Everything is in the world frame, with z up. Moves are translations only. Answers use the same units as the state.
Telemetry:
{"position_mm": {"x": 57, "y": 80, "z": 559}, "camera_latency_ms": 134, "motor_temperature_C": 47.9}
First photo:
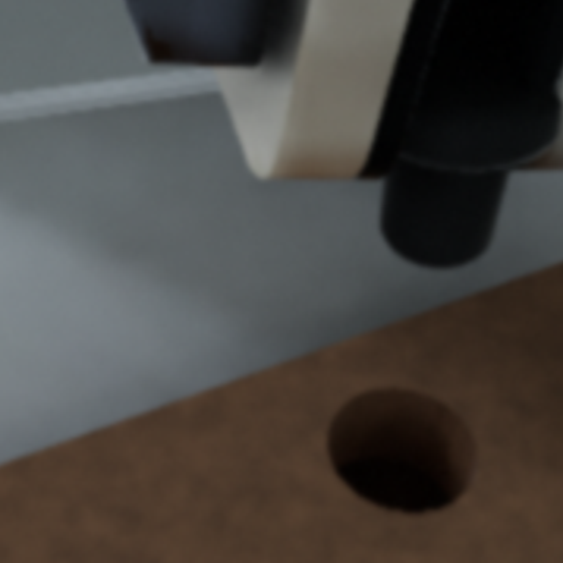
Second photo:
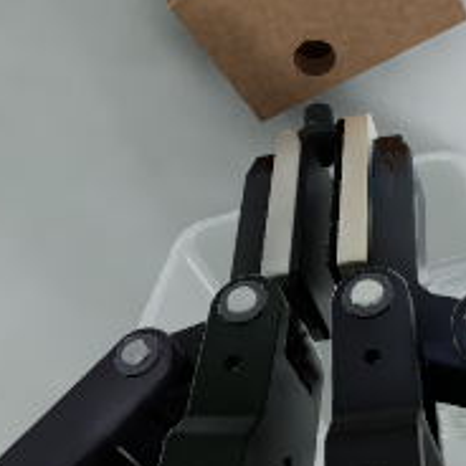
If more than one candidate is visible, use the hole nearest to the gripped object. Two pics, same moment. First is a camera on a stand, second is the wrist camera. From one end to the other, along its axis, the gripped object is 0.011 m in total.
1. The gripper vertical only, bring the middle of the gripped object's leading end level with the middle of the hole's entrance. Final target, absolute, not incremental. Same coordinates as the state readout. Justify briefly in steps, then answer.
Now at {"x": 57, "y": 80, "z": 559}
Move by {"x": 0, "y": 0, "z": -12}
x: 57 + 0 = 57
y: 80 + 0 = 80
z: 559 - 12 = 547
Final answer: {"x": 57, "y": 80, "z": 547}

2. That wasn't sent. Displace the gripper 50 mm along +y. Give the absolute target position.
{"x": 57, "y": 130, "z": 559}
